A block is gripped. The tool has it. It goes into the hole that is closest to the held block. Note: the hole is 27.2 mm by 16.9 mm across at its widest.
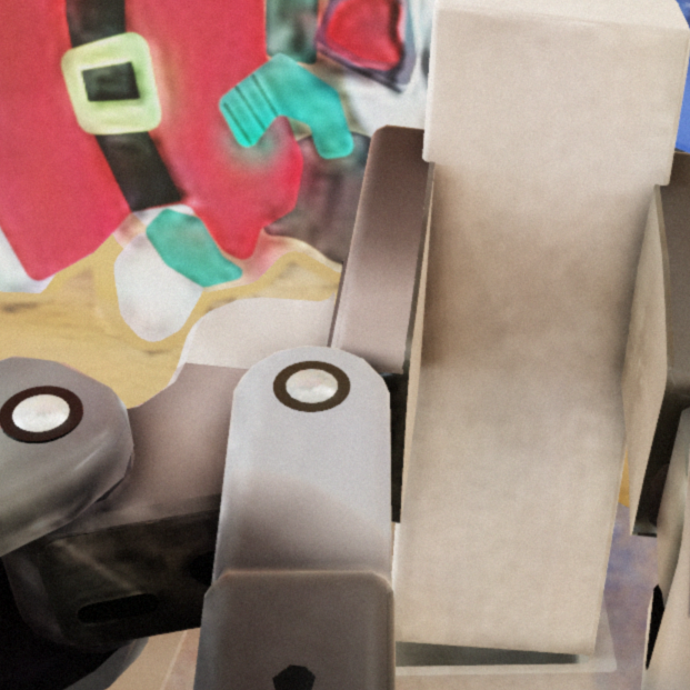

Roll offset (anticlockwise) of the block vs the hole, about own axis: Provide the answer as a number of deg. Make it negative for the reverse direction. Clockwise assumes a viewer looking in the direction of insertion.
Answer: -1
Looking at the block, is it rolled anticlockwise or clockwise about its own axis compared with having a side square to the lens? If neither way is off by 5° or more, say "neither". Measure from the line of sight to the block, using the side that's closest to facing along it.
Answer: neither
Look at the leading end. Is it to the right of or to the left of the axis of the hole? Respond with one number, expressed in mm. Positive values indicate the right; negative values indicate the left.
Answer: 2.1
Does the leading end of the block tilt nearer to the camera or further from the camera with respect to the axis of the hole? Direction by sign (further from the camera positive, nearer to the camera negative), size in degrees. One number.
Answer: 9
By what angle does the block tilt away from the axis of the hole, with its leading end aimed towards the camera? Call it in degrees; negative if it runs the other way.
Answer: -9
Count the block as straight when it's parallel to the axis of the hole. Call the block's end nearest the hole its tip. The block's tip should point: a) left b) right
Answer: b
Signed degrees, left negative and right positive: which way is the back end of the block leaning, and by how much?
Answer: +5°
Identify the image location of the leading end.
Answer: (491, 613)
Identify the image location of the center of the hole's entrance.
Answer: (475, 630)
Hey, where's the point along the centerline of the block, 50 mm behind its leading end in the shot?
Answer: (535, 239)
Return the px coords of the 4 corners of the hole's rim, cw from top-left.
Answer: (369, 599), (579, 596), (589, 663), (359, 667)
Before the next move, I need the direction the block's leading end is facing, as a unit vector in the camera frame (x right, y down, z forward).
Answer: [-0.12, 0.88, 0.45]
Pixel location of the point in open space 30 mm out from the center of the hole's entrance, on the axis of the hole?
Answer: (474, 403)
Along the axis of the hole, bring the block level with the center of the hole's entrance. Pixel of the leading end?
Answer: (491, 631)
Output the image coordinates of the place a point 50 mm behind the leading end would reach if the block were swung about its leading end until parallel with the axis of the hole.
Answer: (492, 215)
